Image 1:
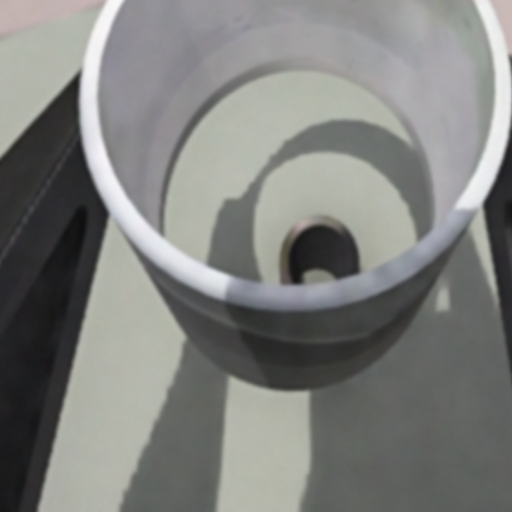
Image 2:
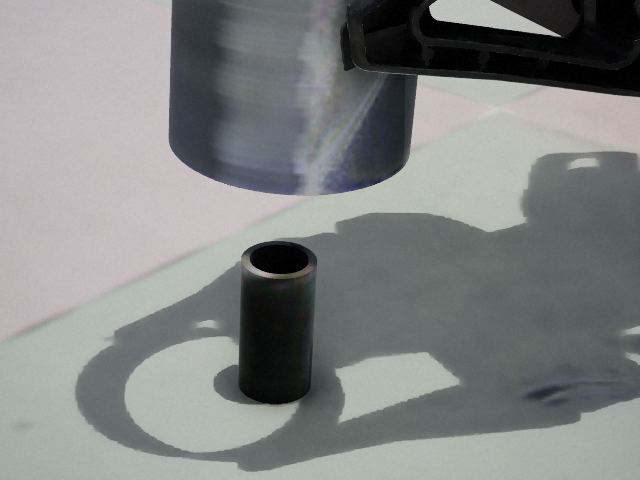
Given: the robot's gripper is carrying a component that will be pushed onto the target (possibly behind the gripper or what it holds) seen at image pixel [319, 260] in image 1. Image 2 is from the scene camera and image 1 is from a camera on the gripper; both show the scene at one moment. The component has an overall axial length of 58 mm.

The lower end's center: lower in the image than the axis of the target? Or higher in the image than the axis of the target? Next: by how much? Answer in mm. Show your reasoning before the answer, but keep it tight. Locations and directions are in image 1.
Lower end at (298, 199), target at (319, 260)
Gap along the axis ≈ 32.5 mm
Pushed straight on, it lands at (299, 252)
Its miss has a component of 7.4 px toward the top of the picture
Scale that way ≈ 5.34 px/mm
Offset = 7.4 / 5.34 = 1.4 mm
Answer: 1.4 mm higher
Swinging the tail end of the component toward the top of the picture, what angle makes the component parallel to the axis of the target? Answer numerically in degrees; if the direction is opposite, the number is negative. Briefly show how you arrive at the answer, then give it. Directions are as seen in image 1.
Lower end at (298, 199)
50 mm back along its center line: (299, 75)
If it were straight, that would be at (298, 67)
The difference has a component of 8.7 px toward the bottom of the picture
At about 6.98 px/mm, that's 8.7 / 6.98 = 1.2 mm
Its tail end leans asin(1.2 / 50) = 1° that way, so its lower end points toward the top of the picture
Answer: 1
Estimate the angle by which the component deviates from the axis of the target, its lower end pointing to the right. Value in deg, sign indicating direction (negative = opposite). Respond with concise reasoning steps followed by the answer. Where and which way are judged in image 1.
Lower end at (298, 199)
50 mm back along its center line: (299, 75)
If it were straight, that would be at (298, 67)
The difference has a component of 2.0 px to the right
At about 7.24 px/mm, that's 2.0 / 7.24 = 0.3 mm
Its tail end leans asin(0.3 / 50) = 0° that way
Answer: 0
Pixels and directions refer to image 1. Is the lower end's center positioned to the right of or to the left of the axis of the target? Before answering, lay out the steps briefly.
Lower end at (298, 199), target at (319, 260)
Gap along the axis ≈ 32.5 mm
Pushed straight on, it lands at (299, 252)
Its miss has a component of 20.6 px to the left
Scale that way ≈ 4.49 px/mm
Offset = 20.6 / 4.49 = 4.6 mm
Answer: left
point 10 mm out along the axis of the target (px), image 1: (320, 245)
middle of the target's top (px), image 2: (279, 258)
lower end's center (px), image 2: (289, 142)
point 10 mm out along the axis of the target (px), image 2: (280, 221)
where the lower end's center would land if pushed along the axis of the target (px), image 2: (284, 268)
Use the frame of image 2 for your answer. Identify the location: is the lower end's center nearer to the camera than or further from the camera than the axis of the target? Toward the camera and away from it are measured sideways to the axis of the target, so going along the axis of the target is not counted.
nearer
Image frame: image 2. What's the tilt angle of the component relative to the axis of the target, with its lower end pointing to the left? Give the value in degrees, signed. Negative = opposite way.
1
